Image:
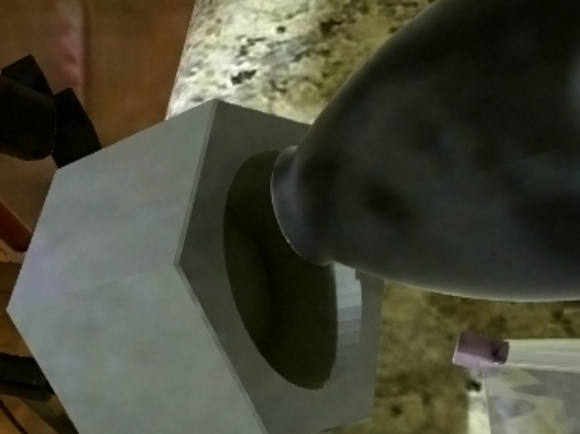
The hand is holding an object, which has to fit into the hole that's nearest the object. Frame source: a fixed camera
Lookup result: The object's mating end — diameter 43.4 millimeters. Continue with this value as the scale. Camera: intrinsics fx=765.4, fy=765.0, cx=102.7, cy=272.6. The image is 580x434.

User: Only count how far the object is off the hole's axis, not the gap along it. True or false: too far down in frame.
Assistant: False
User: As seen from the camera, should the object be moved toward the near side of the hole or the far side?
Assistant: near
